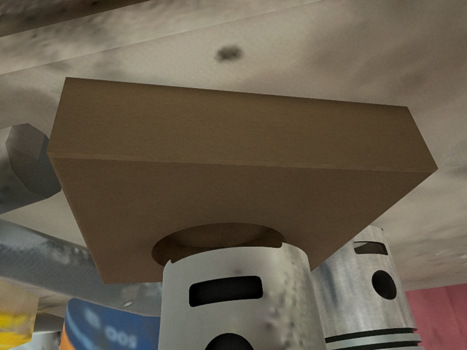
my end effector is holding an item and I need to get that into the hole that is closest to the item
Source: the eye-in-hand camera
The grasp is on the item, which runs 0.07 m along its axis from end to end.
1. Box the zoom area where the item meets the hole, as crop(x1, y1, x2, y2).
crop(120, 60, 410, 350)
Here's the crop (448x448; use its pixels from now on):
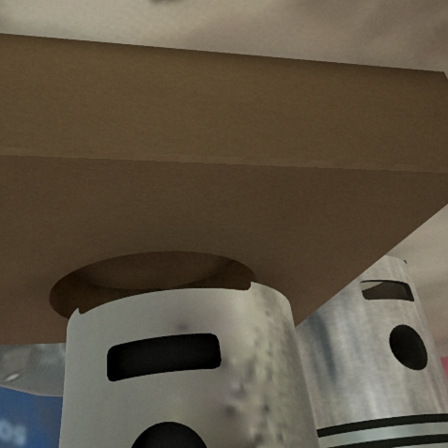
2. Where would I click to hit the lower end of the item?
[179, 320]
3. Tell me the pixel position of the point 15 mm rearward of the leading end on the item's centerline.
[184, 383]
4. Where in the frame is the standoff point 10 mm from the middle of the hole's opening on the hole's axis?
[157, 333]
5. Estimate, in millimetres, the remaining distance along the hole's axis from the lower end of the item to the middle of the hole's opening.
10 mm
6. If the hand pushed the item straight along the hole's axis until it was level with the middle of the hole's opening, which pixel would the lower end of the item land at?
[176, 284]
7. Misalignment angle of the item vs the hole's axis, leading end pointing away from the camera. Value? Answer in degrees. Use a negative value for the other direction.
0
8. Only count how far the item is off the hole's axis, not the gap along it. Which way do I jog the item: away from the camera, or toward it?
away
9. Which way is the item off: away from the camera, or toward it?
toward
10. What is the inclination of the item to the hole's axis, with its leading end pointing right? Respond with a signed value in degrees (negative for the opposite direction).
1
